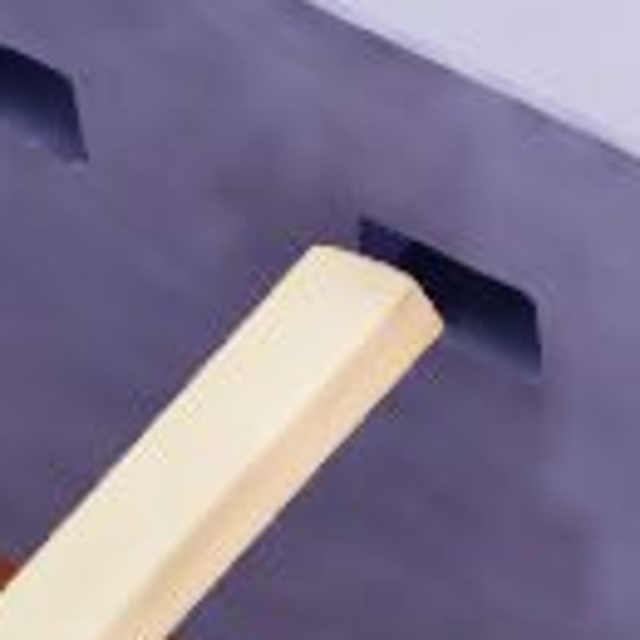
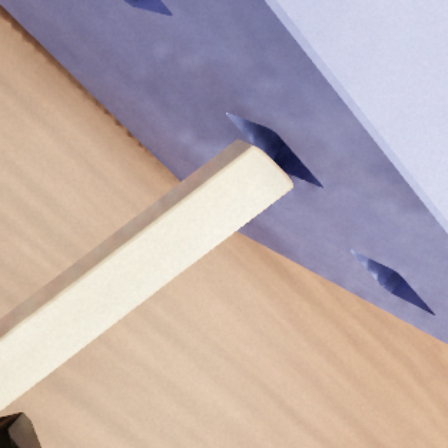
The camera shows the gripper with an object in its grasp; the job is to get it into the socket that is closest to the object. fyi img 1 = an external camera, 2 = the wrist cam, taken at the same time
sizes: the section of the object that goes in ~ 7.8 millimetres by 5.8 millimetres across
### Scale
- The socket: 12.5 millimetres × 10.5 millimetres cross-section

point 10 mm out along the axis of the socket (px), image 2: (225, 211)

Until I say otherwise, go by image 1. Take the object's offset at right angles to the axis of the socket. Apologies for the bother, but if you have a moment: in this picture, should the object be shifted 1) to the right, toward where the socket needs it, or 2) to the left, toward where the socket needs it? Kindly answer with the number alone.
1

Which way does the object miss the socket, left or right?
left

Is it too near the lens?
Yes

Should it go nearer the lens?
No
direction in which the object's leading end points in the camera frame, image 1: [0.66, -0.73, 0.20]
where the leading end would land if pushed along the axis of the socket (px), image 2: (282, 145)
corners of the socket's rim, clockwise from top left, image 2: (223, 111), (273, 129), (325, 189), (274, 167)

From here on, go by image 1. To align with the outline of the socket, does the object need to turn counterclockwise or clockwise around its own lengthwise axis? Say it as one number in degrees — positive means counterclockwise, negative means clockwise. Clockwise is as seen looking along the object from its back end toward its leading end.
-14

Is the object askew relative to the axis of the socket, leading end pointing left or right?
right
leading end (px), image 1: (390, 276)
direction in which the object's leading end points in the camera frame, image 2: [0.79, -0.62, 0.06]
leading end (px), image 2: (271, 158)
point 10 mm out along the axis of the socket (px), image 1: (362, 427)
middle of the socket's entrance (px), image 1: (450, 302)
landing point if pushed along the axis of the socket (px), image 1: (409, 250)

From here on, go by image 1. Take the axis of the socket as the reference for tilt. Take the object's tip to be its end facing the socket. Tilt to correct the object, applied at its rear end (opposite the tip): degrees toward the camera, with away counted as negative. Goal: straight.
11°

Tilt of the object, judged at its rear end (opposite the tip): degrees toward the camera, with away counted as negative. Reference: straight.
-11°
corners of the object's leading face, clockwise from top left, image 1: (331, 224), (417, 276), (449, 328), (363, 276)
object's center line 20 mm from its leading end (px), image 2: (143, 259)
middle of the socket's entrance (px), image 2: (274, 150)
